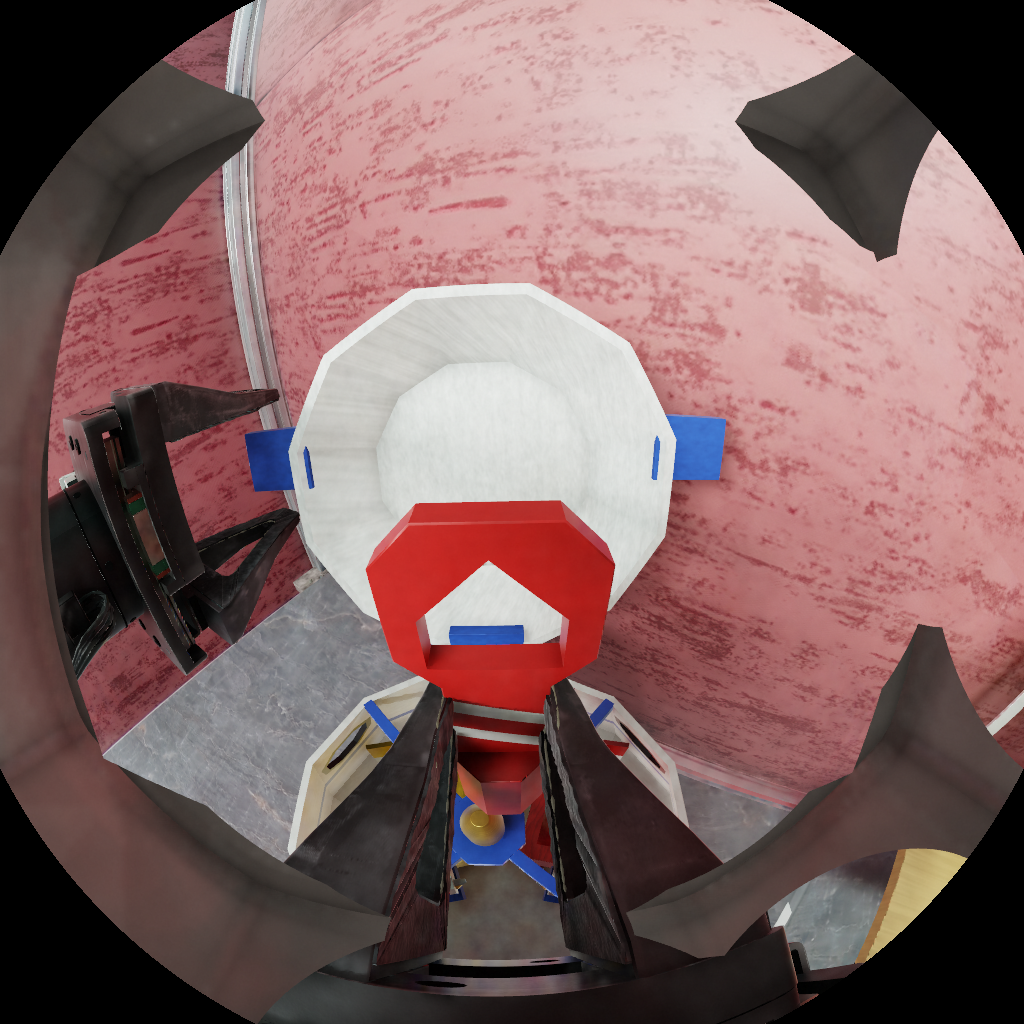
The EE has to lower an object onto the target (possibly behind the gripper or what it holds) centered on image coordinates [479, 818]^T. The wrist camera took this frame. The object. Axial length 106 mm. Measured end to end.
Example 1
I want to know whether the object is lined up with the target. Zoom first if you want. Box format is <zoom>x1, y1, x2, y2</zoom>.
<zoom>420, 730, 560, 870</zoom>
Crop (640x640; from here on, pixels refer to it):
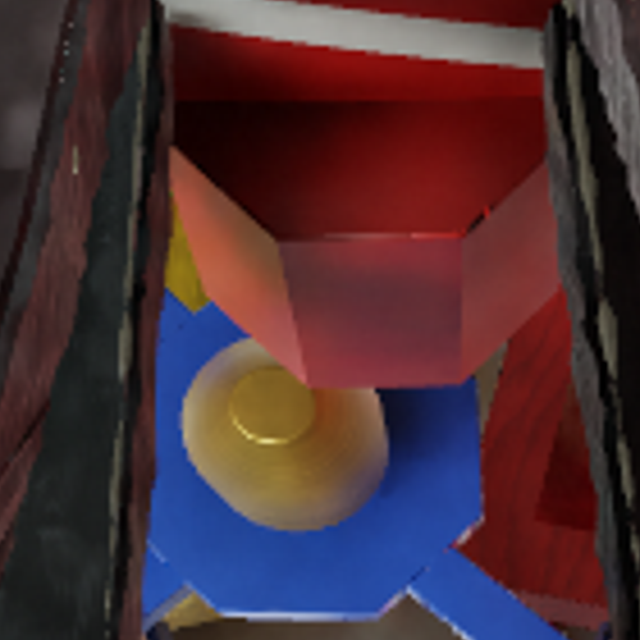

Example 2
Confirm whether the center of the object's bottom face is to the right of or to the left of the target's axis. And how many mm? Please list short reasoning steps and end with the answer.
Bottom at [381, 234], target at [273, 405]
Gap along the axis ≈ 16.1 mm
Pushed straight on, it lands at [387, 281]
Its miss has a component of 111.3 px to the right
Scale that way ≈ 12.3 px/mm
Offset = 111.3 / 12.3 = 9.0 mm
Answer: 9.0 mm right

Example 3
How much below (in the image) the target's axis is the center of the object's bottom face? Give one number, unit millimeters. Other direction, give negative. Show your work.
Bottom at [381, 234], target at [273, 405]
Gap along the axis ≈ 16.1 mm
Pushed straight on, it lands at [387, 281]
Its miss has a component of 125.5 px toward the top of the picture
Scale that way ≈ 10.98 px/mm
Offset = 125.5 / 10.98 = 11.4 mm
Answer: -11.4
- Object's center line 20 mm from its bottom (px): [373, 130]
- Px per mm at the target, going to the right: 12.4
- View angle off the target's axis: 11°
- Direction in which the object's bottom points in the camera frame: [0.01, 0.87, 0.49]
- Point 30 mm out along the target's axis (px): [235, 333]
